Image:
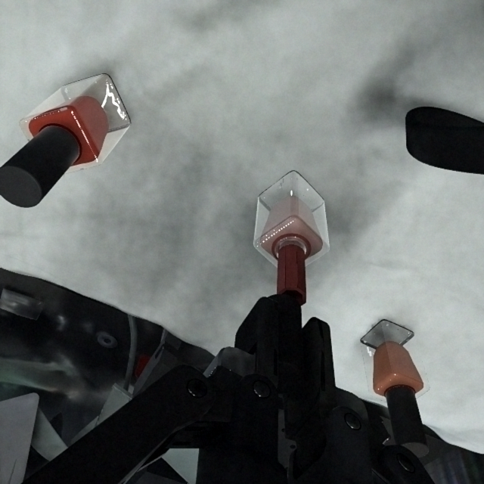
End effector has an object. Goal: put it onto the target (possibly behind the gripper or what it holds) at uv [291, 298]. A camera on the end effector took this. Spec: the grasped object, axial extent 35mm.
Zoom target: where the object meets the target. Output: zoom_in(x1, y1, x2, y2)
zoom_in(190, 260, 360, 430)
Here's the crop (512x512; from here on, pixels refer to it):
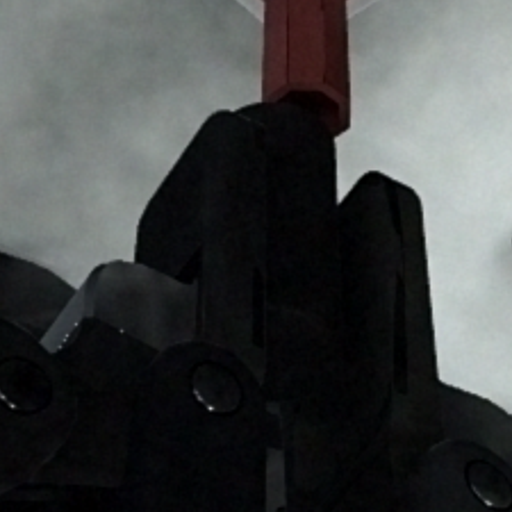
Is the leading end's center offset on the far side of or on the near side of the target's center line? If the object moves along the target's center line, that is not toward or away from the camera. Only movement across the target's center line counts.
far side
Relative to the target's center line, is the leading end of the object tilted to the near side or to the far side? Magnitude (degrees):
4 degrees to the far side
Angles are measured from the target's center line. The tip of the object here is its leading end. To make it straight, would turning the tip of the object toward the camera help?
Yes
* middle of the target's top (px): (306, 114)
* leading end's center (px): (272, 148)
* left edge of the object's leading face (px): (210, 146)
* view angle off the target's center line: 45 degrees
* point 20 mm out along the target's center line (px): (306, 230)
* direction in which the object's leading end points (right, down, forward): [0.09, -0.55, 0.83]
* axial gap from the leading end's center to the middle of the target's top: 3.4 mm
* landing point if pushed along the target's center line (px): (273, 129)
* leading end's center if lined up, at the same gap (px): (306, 132)
